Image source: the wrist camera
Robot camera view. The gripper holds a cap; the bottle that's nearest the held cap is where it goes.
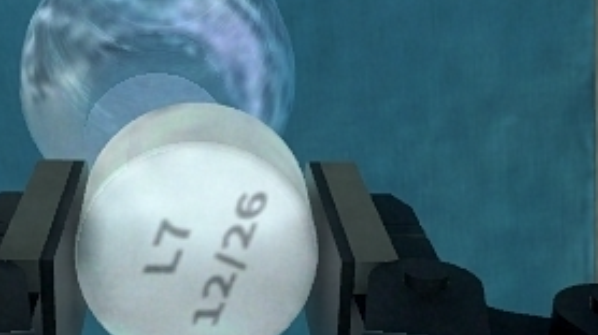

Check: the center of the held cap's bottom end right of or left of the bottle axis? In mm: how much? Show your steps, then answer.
Leading end at (196, 208), bottle at (157, 144)
Gap along the axis ≈ 35.5 mm
Pushed straight on, it lands at (188, 129)
Its miss has a component of 32.2 px right
Scale that way ≈ 5.7 px/mm
Offset = 32.2 / 5.7 = 5.6 mm
So: right, 5.6 mm

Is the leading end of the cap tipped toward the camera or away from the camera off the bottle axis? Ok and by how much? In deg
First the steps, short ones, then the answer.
If it were straight, the cap would be seen about 23° from end-on
It's seen about 22° from end-on
Its back end leans 23 - 22 = 1° toward the camera, so its leading end points away from the camera
So: away, 1 deg

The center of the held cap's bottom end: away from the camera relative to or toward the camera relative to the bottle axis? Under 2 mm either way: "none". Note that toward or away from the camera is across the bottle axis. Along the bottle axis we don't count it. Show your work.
Leading end at (196, 208), bottle at (157, 144)
Gap along the axis ≈ 35.5 mm
Pushed straight on, it lands at (188, 129)
Its miss has a component of 13.6 px toward the camera
Scale that way ≈ 5.37 px/mm
Offset = 13.6 / 5.37 = 2.5 mm
So: toward

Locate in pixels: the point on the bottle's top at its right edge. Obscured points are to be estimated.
(231, 141)

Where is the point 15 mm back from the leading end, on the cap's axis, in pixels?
(197, 251)

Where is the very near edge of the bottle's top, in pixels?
(153, 73)

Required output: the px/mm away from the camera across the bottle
5.3

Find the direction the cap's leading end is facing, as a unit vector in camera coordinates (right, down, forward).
[-0.04, -0.30, 0.95]

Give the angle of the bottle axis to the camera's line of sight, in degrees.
20 deg

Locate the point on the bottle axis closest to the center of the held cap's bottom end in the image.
(158, 226)

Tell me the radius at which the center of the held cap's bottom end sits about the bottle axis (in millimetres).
6.2 mm
